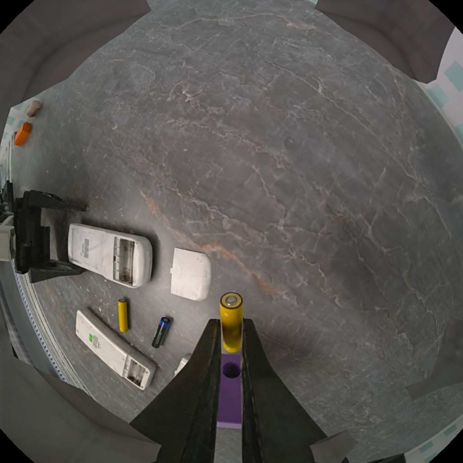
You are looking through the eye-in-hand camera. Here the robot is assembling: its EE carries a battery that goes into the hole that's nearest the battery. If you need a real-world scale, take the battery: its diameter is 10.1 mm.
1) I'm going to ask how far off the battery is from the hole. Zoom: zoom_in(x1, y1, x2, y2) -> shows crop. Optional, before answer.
zoom_in(190, 310, 290, 410)
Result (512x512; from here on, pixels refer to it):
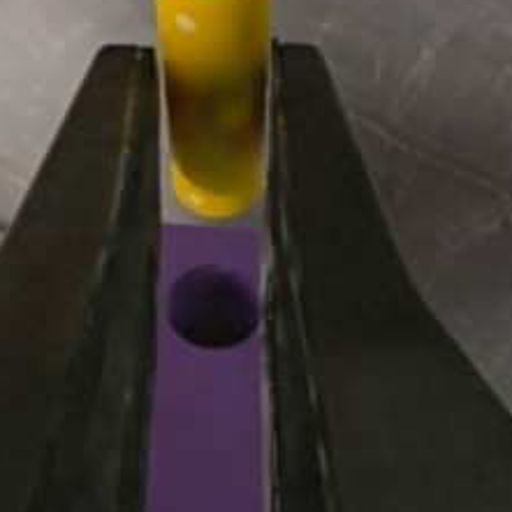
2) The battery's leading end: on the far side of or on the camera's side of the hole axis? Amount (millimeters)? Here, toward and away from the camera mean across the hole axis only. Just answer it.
camera's side, 5.2 mm
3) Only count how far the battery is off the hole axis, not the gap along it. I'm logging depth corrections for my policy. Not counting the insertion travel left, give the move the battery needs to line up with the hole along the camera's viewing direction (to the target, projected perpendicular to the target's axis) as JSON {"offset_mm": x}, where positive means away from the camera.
{"offset_mm": 5.2}
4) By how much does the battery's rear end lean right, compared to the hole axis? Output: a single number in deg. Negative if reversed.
-1
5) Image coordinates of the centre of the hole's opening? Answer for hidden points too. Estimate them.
(214, 305)
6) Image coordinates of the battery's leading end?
(218, 184)
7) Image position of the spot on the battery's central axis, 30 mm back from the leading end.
(214, 34)
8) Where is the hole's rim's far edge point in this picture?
(215, 263)
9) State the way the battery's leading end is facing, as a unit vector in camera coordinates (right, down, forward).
[0.01, 0.86, 0.51]
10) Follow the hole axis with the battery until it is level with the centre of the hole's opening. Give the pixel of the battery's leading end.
(214, 335)
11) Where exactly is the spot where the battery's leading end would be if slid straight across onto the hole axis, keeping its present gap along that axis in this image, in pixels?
(218, 146)
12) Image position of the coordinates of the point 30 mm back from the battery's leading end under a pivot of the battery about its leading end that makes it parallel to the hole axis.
(221, 30)
